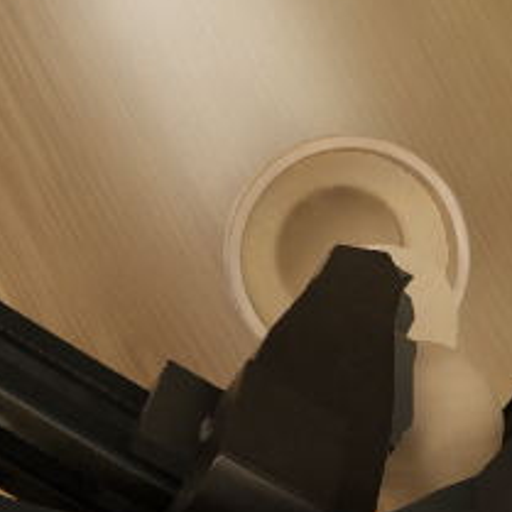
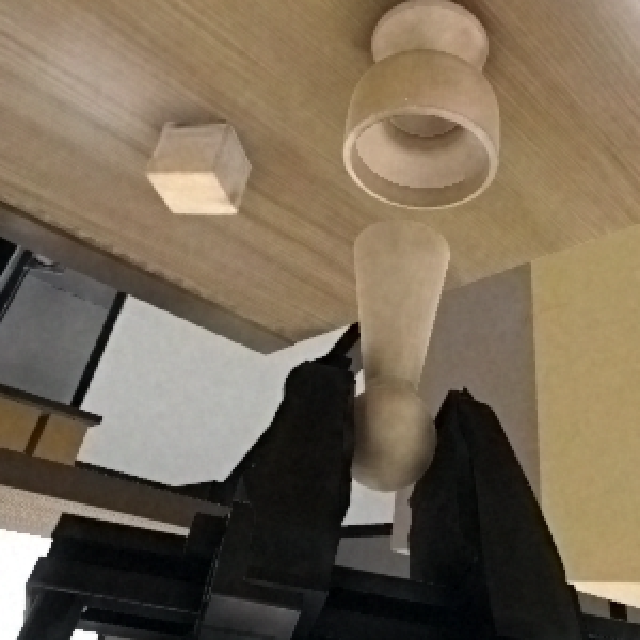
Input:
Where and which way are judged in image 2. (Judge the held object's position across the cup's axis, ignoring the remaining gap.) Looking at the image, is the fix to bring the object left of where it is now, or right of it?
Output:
The fix is to bring it right.
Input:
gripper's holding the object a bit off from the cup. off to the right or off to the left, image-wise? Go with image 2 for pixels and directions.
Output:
to the left
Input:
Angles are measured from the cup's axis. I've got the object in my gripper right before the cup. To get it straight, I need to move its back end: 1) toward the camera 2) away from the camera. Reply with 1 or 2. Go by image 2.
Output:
2
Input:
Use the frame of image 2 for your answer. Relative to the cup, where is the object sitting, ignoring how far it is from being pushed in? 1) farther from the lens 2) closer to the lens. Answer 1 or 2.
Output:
2
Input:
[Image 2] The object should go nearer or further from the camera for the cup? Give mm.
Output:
Further, 7 mm.
